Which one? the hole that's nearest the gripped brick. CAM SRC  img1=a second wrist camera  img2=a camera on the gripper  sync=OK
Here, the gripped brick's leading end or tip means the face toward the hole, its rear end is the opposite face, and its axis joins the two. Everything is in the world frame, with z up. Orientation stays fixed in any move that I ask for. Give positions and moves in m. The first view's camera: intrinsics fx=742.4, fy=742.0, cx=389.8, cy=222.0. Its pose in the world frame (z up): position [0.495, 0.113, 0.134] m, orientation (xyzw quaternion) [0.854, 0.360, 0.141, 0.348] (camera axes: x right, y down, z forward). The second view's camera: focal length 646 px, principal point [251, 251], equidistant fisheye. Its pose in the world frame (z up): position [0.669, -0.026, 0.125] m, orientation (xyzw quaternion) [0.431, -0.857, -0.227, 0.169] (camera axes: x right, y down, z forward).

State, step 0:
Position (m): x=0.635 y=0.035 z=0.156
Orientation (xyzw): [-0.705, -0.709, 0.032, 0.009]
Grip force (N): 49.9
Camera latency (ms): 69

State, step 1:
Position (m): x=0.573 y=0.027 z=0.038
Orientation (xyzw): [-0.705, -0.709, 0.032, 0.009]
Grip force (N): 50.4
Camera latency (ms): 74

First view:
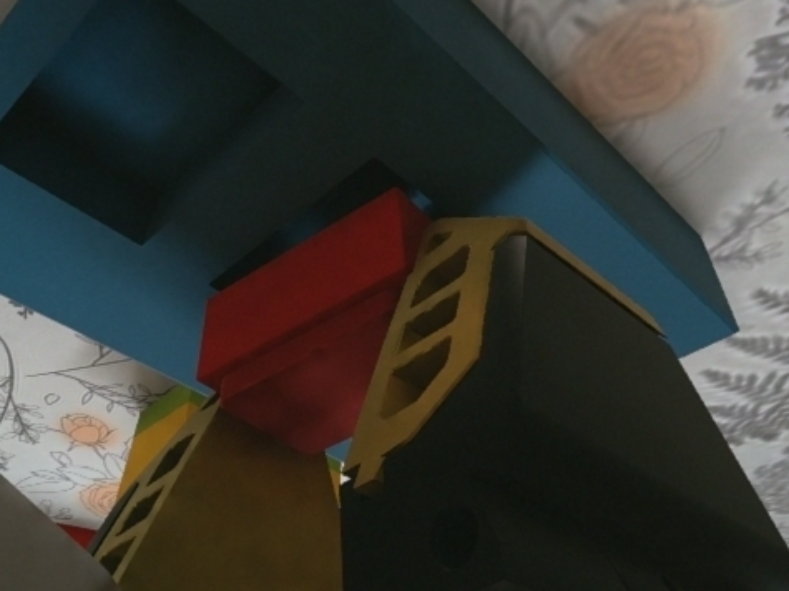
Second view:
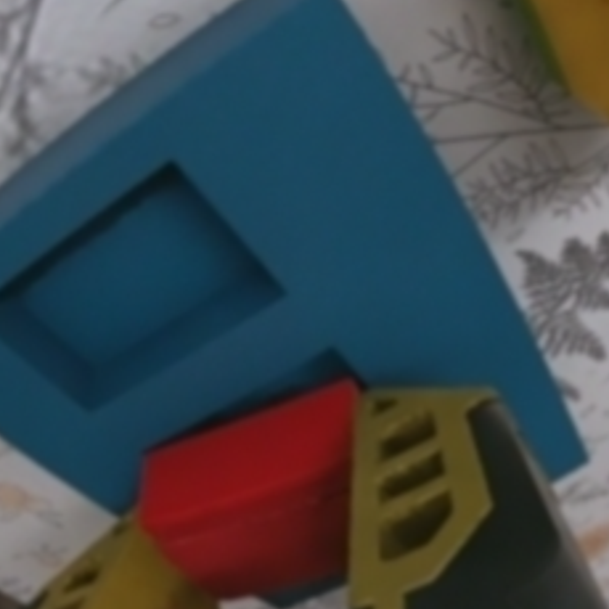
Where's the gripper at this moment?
x=0.573 y=0.027 z=0.038

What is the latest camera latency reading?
74 ms

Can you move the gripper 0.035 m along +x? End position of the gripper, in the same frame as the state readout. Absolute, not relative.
x=0.608 y=0.027 z=0.038
